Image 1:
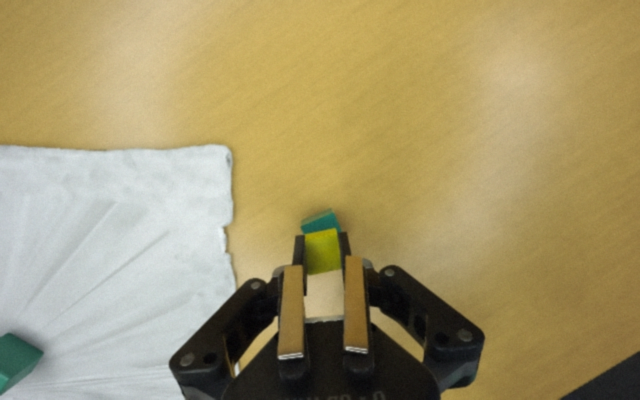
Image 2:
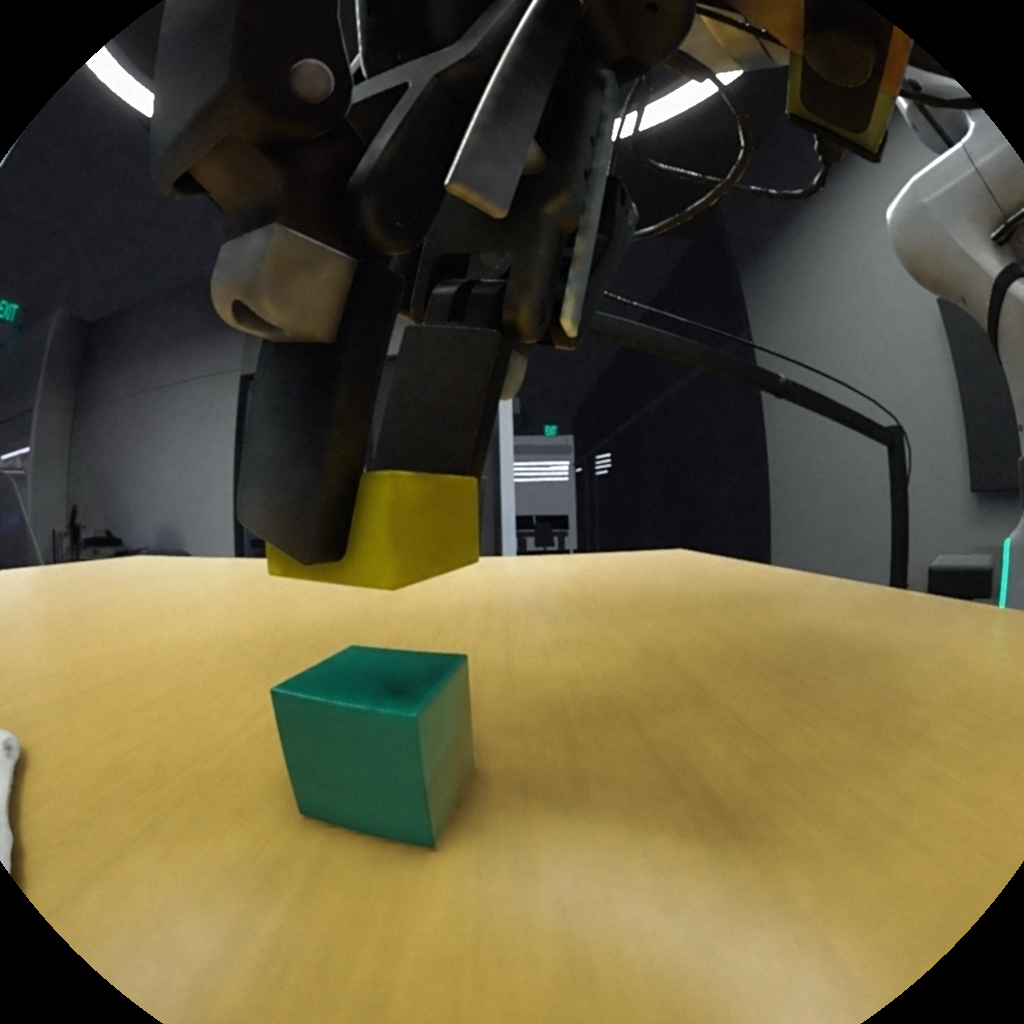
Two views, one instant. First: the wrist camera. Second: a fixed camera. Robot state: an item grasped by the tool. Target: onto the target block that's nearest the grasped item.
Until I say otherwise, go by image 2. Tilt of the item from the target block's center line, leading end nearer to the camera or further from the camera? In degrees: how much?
Further, 2°
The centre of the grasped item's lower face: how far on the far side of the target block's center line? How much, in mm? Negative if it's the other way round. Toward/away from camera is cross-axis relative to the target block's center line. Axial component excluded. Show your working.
Image 2: leading end at x=376, y=570, target block at x=375, y=671
Image 1: leading end at x=322, y=248, target block at x=323, y=235
Let g be the gap along the axis, d the offset away from image 2's camera, and s the offset to the right in image 2
s ≈ 1.5 mm
In image 2 it looks 16.3 mm out along the axis: 0.94 g + 0.34 d = 16.3
In image 1 it looks -2.9 mm across the axis (right is positive): 0.77 d + 0.64 s = -2.9
Solving: g = 19.2 mm, d = -5.0 mm
So: -5.0
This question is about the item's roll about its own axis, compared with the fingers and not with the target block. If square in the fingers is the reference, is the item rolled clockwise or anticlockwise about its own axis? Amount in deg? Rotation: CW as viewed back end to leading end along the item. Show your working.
Across its leading end, its midline runs from x=321, y=565 to x=445, y=575
Square in the fingers, that would run from x=326, y=564 to x=440, y=576
So it's rolled about 6° anticlockwise
So: Anticlockwise, 6°
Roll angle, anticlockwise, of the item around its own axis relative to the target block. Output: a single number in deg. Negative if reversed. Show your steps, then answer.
Across its leading end, its midline runs from x=321, y=565 to x=445, y=575
Matched to the target block, that would run from x=312, y=567 to x=451, y=572
So it's rolled about 11° clockwise
So: -11
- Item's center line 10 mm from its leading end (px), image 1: x=322, y=252
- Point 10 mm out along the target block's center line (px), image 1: x=324, y=238
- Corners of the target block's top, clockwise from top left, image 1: x=299, y=226, x=333, y=212, x=346, y=243, x=313, y=257
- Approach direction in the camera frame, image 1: [-0.04, -0.13, 0.99]
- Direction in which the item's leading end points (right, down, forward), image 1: [-0.01, -0.16, 0.99]
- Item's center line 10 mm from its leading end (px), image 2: x=373, y=509
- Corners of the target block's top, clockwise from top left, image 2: x=266, y=688, x=351, y=643, x=469, y=652, x=416, y=715
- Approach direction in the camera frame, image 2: [0.03, 1.00, -0.01]
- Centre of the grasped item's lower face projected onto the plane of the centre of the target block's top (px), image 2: x=385, y=681
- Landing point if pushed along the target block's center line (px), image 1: x=321, y=241
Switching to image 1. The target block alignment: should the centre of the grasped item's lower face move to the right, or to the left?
Right
